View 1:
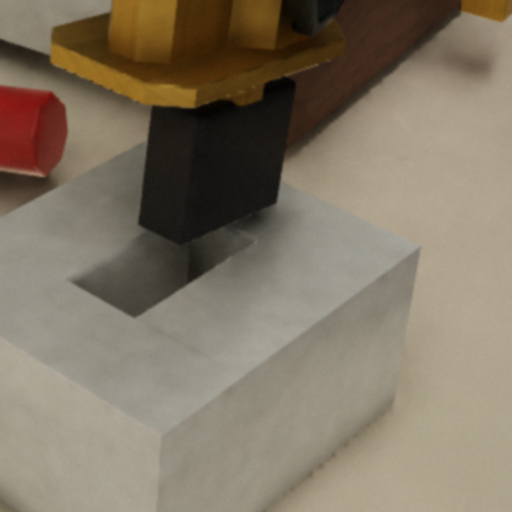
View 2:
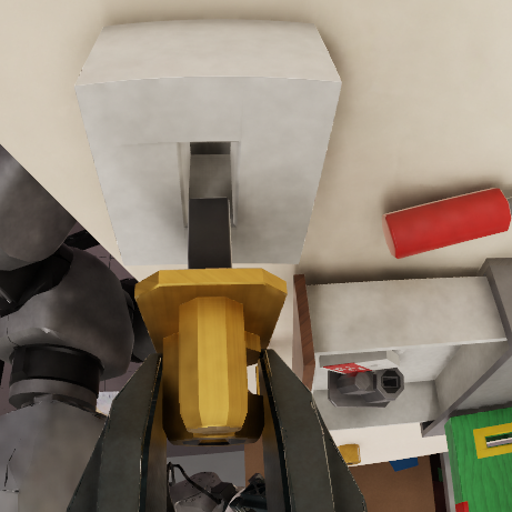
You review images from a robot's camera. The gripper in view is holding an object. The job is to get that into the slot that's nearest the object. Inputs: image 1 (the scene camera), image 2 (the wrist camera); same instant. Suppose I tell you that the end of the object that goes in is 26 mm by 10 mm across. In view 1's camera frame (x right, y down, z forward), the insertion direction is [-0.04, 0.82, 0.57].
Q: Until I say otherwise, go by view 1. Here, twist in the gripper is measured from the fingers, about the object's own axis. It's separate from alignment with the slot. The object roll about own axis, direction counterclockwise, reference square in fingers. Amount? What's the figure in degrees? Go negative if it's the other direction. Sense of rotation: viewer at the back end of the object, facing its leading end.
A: -1

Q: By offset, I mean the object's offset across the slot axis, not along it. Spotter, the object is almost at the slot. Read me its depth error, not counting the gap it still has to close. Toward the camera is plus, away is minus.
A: -7.8 mm

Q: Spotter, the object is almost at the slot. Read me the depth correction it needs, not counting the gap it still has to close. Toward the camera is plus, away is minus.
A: +7.8 mm

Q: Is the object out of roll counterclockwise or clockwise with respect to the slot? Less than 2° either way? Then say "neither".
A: neither

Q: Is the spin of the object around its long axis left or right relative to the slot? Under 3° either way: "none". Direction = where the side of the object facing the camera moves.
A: none

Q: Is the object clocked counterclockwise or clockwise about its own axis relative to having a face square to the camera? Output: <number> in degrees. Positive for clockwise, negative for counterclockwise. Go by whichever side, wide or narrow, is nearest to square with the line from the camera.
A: 36

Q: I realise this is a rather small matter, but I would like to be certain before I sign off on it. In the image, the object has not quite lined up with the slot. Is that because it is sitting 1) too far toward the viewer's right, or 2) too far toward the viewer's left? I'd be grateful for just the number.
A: 1

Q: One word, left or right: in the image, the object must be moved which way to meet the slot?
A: left

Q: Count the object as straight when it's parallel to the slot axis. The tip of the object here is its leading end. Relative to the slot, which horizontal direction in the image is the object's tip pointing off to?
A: Left

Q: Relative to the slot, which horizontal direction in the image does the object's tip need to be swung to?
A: Right

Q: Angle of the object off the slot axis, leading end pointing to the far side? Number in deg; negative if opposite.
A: -6
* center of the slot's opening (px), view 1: (164, 258)
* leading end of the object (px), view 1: (208, 216)
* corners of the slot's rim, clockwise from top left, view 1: (69, 279), (191, 206), (255, 238), (135, 316)
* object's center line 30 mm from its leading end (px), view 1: (232, 44)
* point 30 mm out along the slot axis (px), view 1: (173, 93)
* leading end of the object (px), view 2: (208, 225)
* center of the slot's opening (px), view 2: (209, 188)
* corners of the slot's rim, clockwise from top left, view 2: (178, 143), (239, 142), (235, 226), (185, 227)
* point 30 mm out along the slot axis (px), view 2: (209, 285)
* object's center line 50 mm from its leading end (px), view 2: (213, 411)
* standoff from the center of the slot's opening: 3.5 mm
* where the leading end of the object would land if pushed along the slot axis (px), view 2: (208, 215)
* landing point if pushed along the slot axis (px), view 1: (206, 234)
